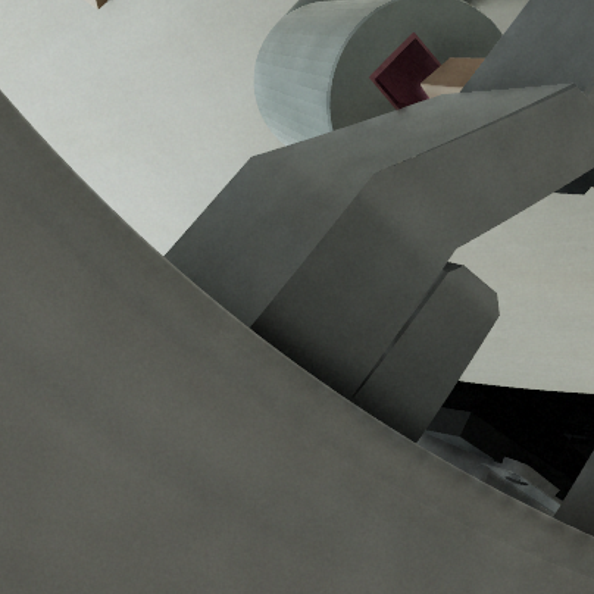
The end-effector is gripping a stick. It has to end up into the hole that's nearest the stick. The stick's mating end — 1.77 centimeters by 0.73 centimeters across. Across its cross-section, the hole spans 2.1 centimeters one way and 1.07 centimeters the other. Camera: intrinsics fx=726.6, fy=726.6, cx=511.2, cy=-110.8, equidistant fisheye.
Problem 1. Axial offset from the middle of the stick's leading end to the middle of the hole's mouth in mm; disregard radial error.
7.8 mm
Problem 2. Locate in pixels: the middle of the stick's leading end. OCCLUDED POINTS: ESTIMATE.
(462, 111)
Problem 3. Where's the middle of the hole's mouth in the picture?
(432, 101)
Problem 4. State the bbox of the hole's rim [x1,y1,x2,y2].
[373, 37, 486, 163]
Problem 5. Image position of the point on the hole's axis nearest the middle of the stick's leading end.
(453, 106)
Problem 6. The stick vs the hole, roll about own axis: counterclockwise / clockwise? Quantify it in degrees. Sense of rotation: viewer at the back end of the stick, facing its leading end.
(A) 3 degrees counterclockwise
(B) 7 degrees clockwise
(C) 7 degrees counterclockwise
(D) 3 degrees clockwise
B
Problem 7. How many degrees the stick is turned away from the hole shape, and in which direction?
7° clockwise
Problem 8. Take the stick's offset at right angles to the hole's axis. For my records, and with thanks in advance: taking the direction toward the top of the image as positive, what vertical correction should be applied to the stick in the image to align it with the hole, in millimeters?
+0.6 mm
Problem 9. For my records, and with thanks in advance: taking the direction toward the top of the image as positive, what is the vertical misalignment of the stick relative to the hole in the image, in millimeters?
-0.6 mm
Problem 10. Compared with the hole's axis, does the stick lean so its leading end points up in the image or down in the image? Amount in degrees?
down, 2 degrees
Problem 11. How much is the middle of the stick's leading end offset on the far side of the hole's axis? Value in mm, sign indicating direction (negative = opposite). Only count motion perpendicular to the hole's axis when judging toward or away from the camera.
+1.8
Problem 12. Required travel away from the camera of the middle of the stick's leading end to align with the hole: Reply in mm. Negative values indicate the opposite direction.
-1.8
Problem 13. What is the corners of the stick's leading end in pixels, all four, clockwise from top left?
(418, 83), (449, 57), (502, 136), (474, 163)
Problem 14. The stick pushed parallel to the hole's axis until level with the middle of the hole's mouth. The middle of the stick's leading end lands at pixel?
(440, 107)
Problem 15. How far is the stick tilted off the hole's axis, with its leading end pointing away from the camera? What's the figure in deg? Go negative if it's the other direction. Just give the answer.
-1
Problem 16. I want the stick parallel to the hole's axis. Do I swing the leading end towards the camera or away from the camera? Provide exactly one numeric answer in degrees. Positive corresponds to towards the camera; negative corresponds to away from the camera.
-1
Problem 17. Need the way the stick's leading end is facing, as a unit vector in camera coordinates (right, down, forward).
[-0.58, 0.19, 0.79]
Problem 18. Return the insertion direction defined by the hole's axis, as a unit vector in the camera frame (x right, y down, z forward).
[-0.55, 0.16, 0.82]
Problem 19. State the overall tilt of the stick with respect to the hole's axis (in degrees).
2 degrees
